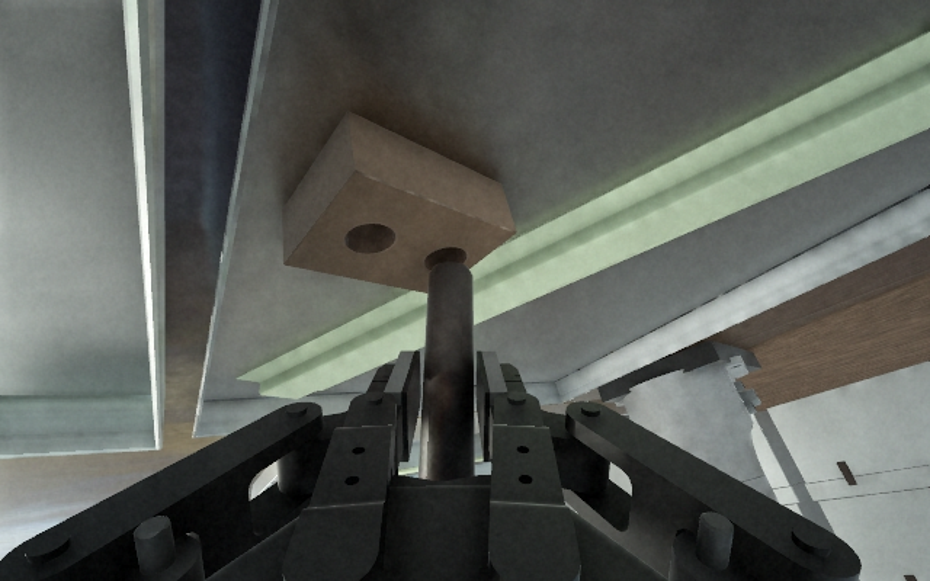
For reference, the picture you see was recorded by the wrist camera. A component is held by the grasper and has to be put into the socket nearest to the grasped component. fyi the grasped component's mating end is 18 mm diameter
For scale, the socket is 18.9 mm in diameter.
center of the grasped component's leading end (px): (450, 270)
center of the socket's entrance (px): (445, 259)
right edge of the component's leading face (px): (471, 269)
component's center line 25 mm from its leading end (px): (449, 329)
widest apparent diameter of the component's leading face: 40 px
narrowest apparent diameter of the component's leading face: 18 px
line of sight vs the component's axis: 64 degrees
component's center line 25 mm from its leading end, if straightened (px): (463, 326)
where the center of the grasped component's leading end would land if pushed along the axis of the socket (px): (445, 248)
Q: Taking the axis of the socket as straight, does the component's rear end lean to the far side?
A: yes
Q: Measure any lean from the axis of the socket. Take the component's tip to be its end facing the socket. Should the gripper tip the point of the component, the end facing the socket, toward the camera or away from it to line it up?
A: Away from it
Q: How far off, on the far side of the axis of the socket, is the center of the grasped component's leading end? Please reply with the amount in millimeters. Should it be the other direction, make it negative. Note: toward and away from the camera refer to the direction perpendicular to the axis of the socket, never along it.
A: -8.9
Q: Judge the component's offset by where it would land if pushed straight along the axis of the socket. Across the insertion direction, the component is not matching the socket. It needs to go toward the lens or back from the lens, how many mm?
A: Back from the lens, 8.9 mm.
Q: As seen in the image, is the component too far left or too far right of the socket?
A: Too far right
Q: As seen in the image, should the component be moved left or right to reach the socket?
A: Left
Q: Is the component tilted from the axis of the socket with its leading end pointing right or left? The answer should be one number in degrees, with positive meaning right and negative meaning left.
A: 13
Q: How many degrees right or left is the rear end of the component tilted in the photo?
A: 13° left.
